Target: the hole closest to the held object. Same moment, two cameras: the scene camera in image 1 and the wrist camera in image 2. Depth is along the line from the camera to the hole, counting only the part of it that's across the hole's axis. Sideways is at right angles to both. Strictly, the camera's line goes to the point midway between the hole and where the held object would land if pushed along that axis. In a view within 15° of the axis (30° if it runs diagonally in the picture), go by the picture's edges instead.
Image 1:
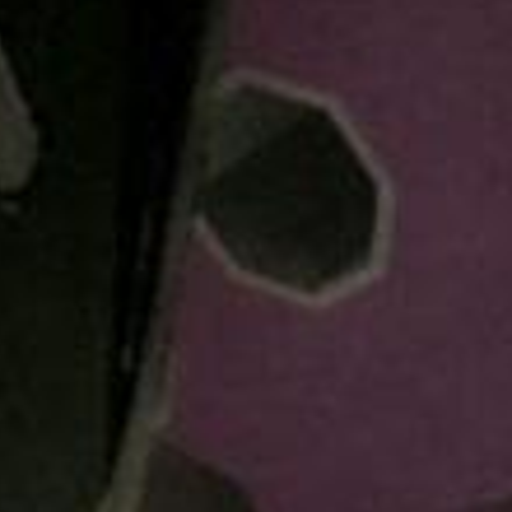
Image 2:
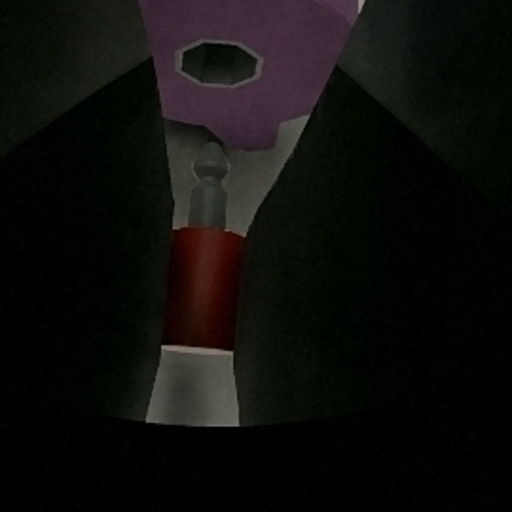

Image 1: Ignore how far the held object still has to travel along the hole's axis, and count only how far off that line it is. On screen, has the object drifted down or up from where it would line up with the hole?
Down
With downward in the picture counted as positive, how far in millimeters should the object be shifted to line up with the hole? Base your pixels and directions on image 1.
-2.8 mm
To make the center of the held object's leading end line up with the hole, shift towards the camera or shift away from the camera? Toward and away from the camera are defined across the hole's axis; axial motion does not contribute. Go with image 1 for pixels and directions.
Towards
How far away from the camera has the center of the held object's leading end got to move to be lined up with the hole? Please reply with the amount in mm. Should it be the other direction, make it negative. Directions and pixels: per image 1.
-3.2
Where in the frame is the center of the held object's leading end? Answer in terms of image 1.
(158, 348)
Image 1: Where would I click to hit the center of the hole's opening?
(280, 191)
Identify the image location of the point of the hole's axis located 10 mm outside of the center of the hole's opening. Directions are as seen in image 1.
(185, 262)
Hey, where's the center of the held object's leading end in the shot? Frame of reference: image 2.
(212, 143)
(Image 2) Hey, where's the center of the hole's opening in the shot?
(218, 64)
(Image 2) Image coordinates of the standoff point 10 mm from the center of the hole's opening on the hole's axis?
(214, 117)
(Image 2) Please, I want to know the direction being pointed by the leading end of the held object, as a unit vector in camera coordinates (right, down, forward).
[0.08, -0.90, 0.43]
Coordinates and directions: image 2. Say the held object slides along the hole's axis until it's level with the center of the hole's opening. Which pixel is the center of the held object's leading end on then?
(217, 78)
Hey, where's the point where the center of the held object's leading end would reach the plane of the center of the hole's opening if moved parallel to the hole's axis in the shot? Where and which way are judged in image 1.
(278, 253)
